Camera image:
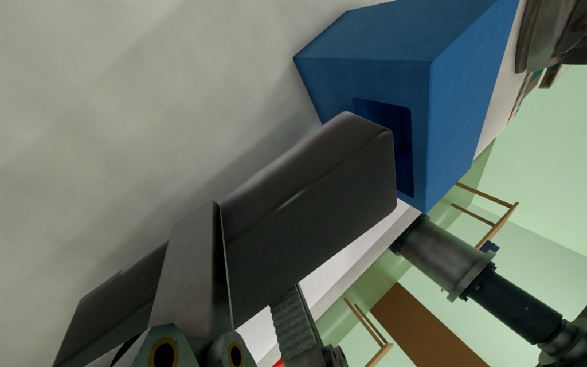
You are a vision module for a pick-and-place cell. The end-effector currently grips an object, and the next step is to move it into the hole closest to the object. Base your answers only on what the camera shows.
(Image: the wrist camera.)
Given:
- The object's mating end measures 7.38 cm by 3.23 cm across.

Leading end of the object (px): (376, 162)
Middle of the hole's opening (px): (385, 153)
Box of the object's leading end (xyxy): [350, 109, 398, 206]
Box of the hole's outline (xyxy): [350, 95, 414, 199]
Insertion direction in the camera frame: [0.73, -0.68, 0.08]
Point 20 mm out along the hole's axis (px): (363, 174)
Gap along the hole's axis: 8.5 mm
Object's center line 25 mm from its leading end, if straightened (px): (348, 189)
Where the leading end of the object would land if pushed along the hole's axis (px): (386, 153)
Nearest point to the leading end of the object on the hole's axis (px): (376, 162)
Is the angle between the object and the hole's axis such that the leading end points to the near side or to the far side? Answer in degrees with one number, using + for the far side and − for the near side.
-1
